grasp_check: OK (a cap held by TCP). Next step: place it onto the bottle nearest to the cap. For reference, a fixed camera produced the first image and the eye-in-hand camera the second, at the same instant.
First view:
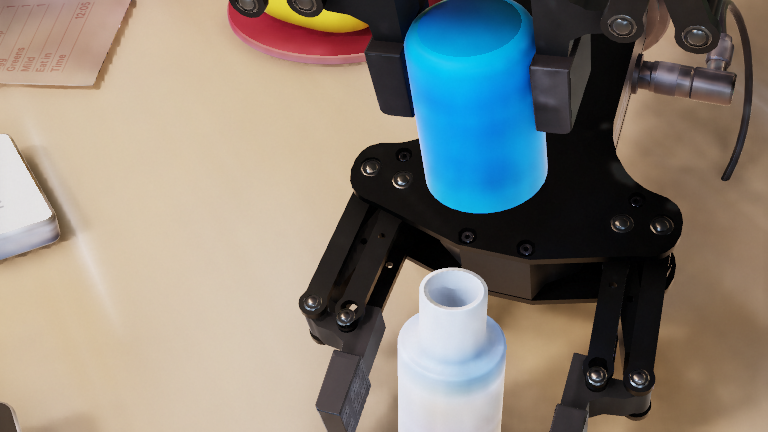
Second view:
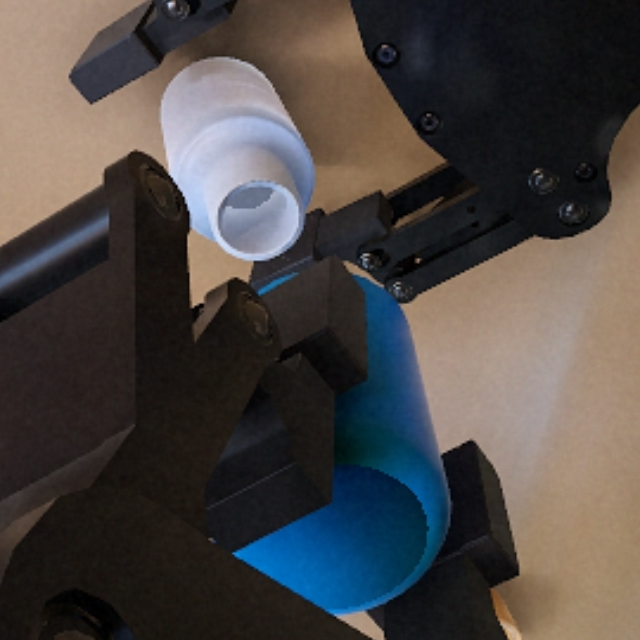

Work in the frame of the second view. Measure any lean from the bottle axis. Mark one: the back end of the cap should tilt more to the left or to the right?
right
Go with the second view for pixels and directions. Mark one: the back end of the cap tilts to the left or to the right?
left
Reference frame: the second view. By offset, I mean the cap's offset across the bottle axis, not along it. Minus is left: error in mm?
2 mm
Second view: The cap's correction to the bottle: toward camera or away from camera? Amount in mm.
Toward camera, 6 mm.
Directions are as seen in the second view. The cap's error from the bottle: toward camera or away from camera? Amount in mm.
Away from camera, 6 mm.
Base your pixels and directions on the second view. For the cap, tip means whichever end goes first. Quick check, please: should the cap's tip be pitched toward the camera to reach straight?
Yes
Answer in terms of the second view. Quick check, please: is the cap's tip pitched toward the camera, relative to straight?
No
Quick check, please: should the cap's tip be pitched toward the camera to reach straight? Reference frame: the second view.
Yes
